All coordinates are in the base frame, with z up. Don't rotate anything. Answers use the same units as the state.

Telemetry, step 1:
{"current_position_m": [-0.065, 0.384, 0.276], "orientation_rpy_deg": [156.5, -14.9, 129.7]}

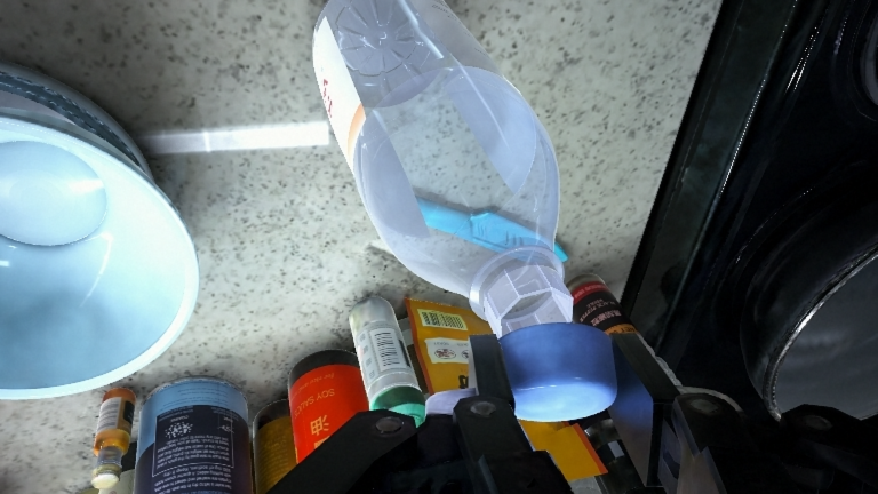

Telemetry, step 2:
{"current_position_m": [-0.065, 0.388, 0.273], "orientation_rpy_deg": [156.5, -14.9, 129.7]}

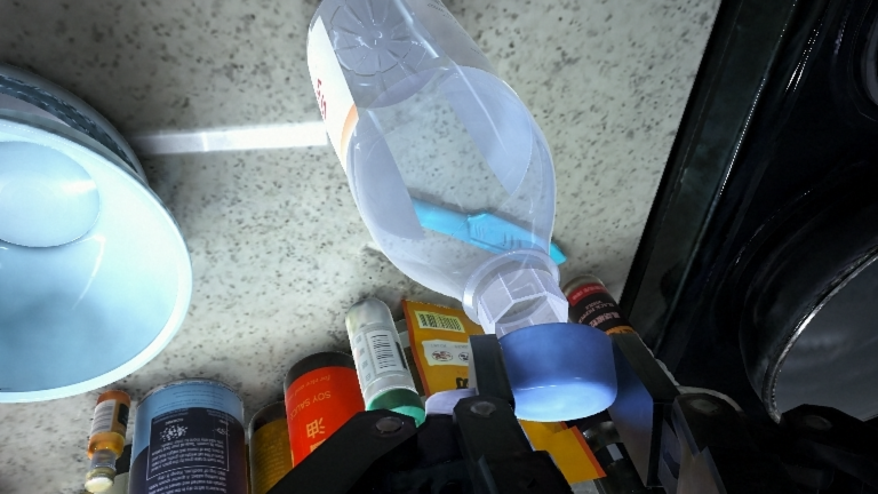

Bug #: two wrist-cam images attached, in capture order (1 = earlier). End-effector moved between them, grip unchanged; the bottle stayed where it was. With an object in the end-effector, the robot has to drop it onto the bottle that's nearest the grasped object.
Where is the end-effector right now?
[-0.065, 0.388, 0.273]
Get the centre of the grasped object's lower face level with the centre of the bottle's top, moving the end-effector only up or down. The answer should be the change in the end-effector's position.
[0.000, 0.000, -0.020]
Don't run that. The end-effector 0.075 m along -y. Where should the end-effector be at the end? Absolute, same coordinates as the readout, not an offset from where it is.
[-0.065, 0.313, 0.273]
